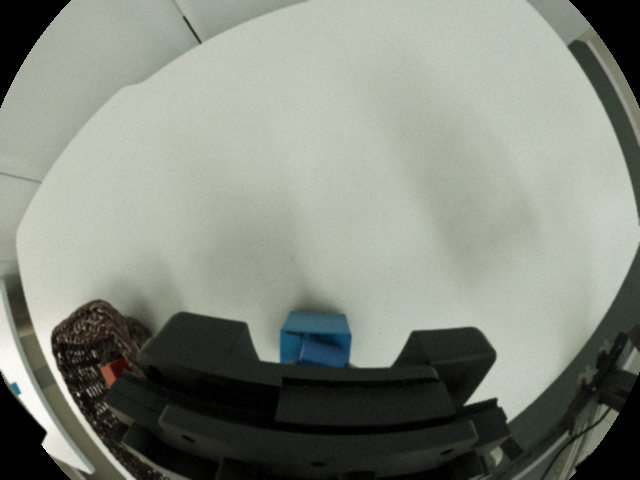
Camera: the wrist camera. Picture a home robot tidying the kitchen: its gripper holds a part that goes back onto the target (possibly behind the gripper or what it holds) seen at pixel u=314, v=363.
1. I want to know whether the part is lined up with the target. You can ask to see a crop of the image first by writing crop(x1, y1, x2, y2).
crop(240, 290, 410, 460)
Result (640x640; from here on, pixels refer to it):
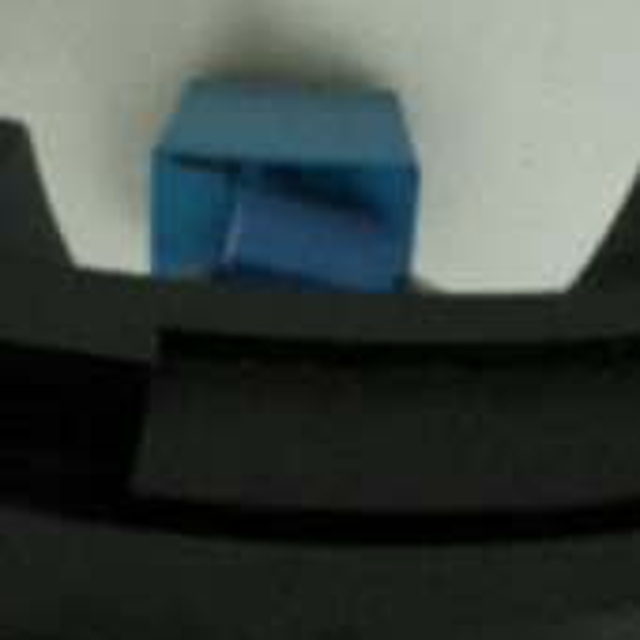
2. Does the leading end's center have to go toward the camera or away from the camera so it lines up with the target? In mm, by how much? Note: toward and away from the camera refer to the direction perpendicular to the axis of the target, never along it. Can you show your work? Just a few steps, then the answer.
Leading end at (301, 269), target at (278, 277)
Gap along the axis ≈ 0.4 mm
Pushed straight on, it lands at (301, 268)
Its miss has a component of 10.7 px toward the camera
Scale that way ≈ 4.43 px/mm
Offset = 10.7 / 4.43 = 2.4 mm
=> away, 2.4 mm
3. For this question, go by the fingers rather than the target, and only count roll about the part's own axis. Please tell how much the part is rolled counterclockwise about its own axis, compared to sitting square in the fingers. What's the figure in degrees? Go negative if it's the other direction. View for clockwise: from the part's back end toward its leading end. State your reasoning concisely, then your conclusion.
Across its leading end, its midline runs from (226, 251) to (376, 285)
Square in the fingers, that would run from (224, 264) to (379, 273)
So it's rolled about 12° clockwise
=> -12
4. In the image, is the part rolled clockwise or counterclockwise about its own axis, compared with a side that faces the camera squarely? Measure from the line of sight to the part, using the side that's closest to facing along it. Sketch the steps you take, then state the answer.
Across its leading end, its midline runs from (226, 251) to (376, 285)
Square to the camera, that would run from (224, 265) to (379, 271)
So it's rolled about 13° clockwise
=> clockwise
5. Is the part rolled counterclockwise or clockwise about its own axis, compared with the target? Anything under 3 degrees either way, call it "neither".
clockwise
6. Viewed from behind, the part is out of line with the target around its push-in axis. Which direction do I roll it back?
Counterclockwise
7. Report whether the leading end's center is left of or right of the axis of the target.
right
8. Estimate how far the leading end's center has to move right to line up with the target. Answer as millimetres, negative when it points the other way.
-4.2
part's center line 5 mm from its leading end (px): (301, 282)
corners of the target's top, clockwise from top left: (148, 149), (423, 166), (398, 384), (148, 368)
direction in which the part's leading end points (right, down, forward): [0.02, 0.00, 1.00]
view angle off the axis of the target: 29 degrees
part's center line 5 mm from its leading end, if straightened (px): (301, 282)
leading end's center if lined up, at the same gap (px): (278, 279)
